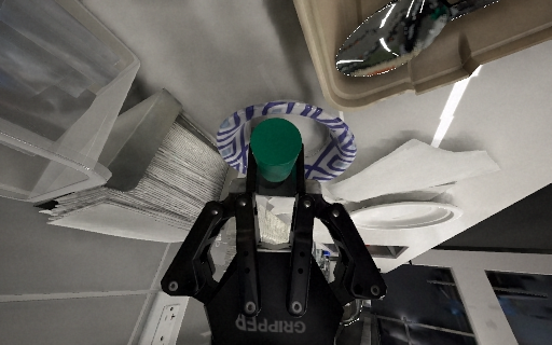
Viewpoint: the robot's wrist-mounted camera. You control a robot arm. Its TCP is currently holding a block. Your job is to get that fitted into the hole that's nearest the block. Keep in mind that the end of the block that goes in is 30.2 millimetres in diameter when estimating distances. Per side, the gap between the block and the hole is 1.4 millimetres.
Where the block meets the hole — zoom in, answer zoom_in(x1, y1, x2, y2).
zoom_in(220, 110, 330, 220)
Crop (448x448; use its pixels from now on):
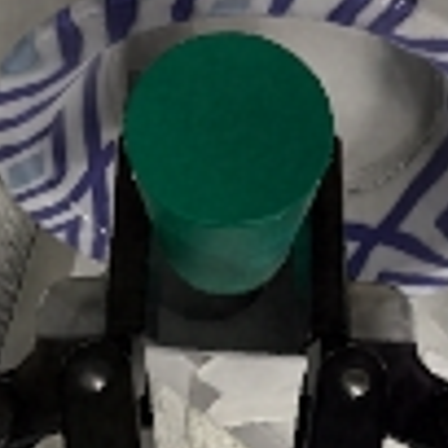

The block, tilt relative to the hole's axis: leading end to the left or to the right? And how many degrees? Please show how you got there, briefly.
Leading end at [225, 229]
50 mm back along its center line: [231, 148]
If it were straight, that would be at [236, 147]
The difference has a component of 5.4 px to the left
At about 6.46 px/mm, that's 5.4 / 6.46 = 0.8 mm
Its back end leans asin(0.8 / 50) = 1° that way, so its leading end points to the right
=> 1° right

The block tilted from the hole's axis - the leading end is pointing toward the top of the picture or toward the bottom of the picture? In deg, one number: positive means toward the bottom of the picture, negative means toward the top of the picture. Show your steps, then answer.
Leading end at [225, 229]
50 mm back along its center line: [231, 148]
If it were straight, that would be at [236, 147]
The difference has a component of 1.9 px toward the bottom of the picture
At about 6.09 px/mm, that's 1.9 / 6.09 = 0.3 mm
Its back end leans asin(0.3 / 50) = 0° that way
=> 0

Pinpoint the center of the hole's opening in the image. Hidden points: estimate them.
[207, 258]

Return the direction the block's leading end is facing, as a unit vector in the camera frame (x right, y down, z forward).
[-0.02, 0.21, 0.98]

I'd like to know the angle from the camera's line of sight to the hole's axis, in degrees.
12

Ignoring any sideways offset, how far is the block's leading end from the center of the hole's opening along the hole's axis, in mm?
Unclear from nearly end-on: about 8 to 27 mm. A side view would help.

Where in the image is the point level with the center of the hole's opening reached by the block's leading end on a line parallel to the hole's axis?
[222, 252]
